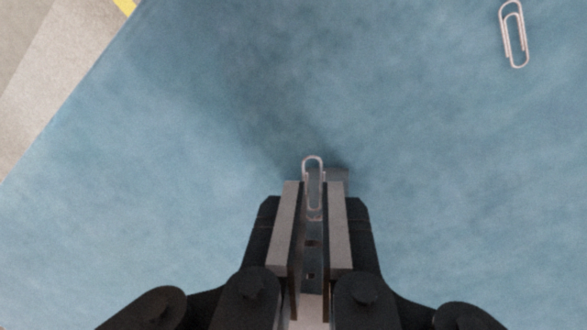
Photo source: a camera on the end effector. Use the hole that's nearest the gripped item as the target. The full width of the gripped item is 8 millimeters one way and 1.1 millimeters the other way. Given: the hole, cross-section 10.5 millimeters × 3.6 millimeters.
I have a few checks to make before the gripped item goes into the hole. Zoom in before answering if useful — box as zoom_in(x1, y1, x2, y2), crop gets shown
zoom_in(250, 110, 390, 250)
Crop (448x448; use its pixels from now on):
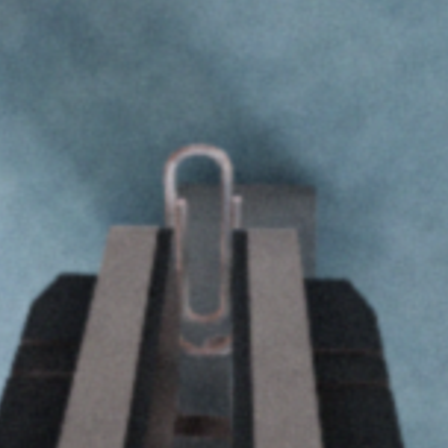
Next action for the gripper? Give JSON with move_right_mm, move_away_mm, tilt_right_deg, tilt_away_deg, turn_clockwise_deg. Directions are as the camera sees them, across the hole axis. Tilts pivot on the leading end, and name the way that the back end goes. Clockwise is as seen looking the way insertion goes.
{"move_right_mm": -0.1, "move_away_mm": -0.7, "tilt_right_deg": -1, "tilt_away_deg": 2, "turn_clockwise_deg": 10}
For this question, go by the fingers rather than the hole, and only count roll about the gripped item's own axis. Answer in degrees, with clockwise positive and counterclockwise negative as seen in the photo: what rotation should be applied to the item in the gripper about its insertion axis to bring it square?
+7°
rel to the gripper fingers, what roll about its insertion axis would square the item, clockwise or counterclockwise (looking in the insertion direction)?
clockwise
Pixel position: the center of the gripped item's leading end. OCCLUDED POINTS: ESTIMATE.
x=206, y=355
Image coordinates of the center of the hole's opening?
x=208, y=426
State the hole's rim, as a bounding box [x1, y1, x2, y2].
[164, 414, 252, 439]
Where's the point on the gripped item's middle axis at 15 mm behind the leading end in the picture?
x=203, y=251
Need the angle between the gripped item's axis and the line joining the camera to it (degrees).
48
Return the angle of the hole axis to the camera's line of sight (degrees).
46
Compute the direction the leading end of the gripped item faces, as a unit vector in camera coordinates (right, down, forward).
[0.05, 0.86, 0.51]
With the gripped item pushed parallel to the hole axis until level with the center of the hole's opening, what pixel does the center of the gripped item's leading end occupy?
x=208, y=422
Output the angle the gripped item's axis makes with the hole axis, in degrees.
2
